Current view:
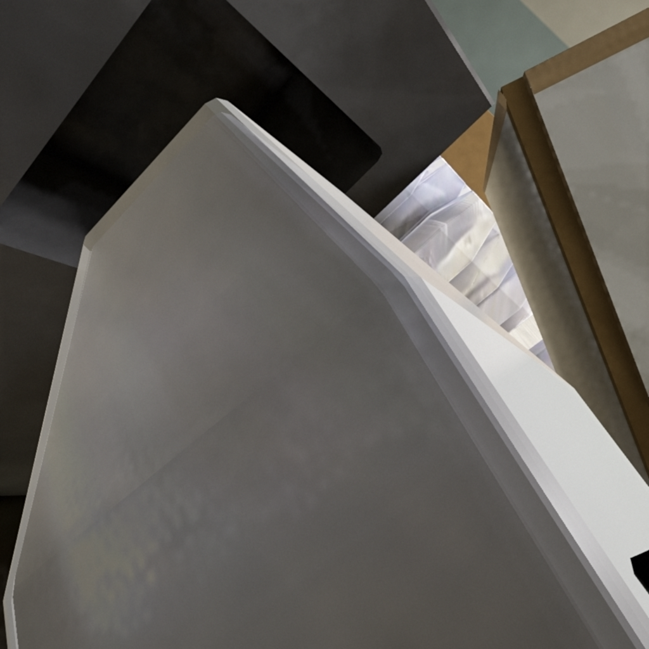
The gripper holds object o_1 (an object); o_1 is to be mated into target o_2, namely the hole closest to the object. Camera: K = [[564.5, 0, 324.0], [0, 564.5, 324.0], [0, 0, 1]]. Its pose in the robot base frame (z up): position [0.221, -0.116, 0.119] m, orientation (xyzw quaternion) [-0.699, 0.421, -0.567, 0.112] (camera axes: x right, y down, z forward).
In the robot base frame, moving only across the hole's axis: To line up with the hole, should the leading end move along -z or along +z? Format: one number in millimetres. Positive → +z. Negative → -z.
+0.5
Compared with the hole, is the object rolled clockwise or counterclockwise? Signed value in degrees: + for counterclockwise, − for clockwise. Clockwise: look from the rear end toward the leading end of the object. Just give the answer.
-1
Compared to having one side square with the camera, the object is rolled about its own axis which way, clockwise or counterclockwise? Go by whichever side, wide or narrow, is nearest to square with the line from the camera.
counterclockwise
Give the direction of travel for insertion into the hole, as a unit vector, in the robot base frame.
[0.79, 0.61, 0.00]
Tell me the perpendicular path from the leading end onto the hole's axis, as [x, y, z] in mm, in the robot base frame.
[-0.5, 0.6, 0.5]
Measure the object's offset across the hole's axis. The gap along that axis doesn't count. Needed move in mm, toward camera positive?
1.0 mm
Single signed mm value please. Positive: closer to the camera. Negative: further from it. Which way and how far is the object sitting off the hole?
-1.0
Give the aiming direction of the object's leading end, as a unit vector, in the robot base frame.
[0.81, 0.59, 0.04]
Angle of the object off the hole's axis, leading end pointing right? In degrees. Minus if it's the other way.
+3
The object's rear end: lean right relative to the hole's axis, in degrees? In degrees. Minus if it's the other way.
-3
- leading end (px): [224, 219]
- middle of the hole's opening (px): [208, 189]
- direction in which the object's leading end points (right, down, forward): [-0.39, -0.76, 0.51]
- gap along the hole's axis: 6.2 mm
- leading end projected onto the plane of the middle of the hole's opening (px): [210, 193]
